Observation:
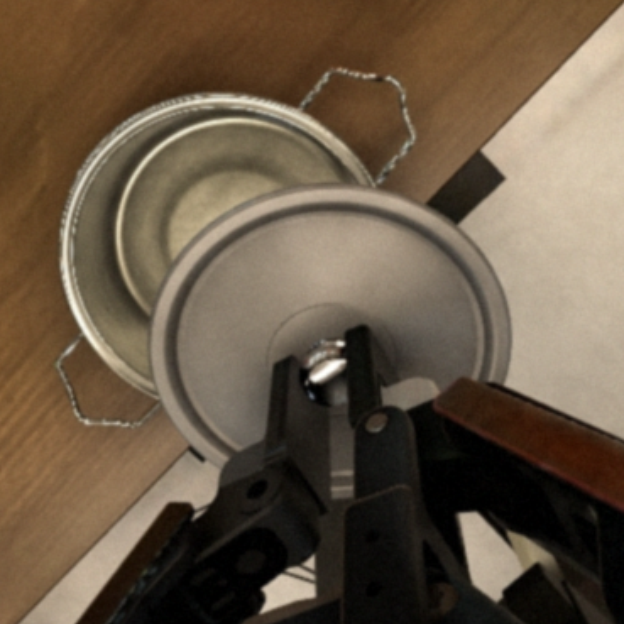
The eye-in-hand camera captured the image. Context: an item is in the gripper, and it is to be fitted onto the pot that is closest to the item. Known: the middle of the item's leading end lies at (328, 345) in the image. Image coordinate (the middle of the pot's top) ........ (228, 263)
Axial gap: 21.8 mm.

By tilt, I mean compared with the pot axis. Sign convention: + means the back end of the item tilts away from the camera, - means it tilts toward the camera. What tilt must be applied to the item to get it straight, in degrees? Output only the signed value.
-8.9

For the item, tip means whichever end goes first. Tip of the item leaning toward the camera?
Yes

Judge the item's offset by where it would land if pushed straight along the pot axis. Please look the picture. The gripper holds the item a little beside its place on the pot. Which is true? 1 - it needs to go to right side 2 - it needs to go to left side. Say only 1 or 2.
2

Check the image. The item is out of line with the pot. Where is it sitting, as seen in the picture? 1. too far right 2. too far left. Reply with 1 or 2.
1

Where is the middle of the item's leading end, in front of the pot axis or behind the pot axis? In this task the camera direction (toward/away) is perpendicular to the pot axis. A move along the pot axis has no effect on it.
Behind

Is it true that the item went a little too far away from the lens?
Yes
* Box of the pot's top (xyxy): [56, 92, 395, 416]
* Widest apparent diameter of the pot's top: 339 px
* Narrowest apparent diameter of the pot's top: 321 px
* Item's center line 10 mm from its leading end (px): (329, 365)
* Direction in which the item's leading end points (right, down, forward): [-0.04, -0.39, 0.92]
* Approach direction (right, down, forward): [-0.06, -0.24, 0.97]
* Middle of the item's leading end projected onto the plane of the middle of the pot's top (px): (326, 318)
